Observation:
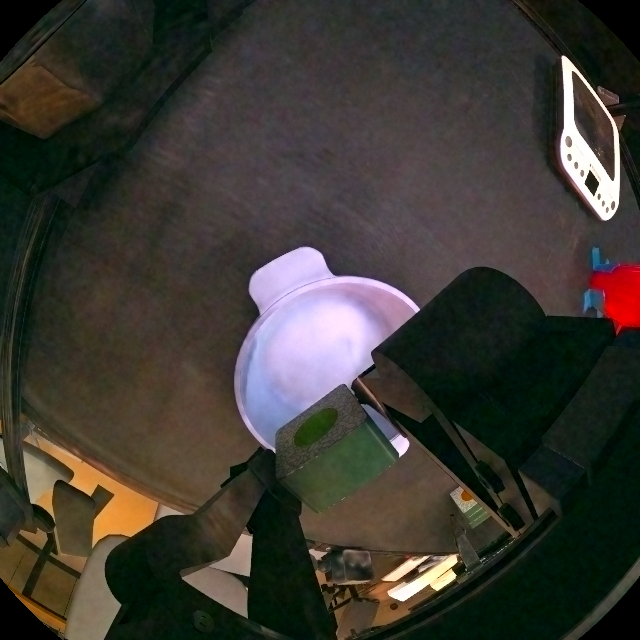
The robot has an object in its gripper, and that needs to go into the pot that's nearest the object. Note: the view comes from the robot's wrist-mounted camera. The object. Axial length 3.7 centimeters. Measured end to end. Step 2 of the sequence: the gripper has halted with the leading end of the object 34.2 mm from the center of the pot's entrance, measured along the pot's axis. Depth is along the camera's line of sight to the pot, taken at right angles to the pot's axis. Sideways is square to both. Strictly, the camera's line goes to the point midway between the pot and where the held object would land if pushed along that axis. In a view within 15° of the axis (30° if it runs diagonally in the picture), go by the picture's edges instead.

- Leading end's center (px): x=323, y=424
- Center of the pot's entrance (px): x=344, y=386
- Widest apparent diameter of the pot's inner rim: 199 px
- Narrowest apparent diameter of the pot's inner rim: 173 px
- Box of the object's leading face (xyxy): [275, 382, 368, 461]
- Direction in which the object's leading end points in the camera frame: [-0.14, -0.09, 0.99]
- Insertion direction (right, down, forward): [-0.17, -0.24, 0.95]
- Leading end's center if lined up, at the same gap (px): x=363, y=420
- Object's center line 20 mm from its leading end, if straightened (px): x=332, y=453
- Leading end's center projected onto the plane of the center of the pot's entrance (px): x=311, y=388
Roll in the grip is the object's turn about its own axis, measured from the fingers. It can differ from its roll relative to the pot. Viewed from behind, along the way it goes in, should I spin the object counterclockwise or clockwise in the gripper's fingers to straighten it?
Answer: counterclockwise
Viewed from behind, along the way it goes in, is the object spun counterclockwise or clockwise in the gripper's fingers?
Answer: clockwise
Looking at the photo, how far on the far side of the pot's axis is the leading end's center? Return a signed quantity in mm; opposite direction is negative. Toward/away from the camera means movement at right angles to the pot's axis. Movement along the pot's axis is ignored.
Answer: -7.3
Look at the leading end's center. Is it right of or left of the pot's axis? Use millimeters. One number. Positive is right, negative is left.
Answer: -17.0
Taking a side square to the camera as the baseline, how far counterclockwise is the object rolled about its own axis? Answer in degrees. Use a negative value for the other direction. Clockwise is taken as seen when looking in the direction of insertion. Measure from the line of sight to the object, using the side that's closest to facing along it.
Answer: 19
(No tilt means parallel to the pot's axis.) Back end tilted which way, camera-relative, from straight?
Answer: Toward the camera.
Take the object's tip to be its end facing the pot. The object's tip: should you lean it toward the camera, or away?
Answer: toward
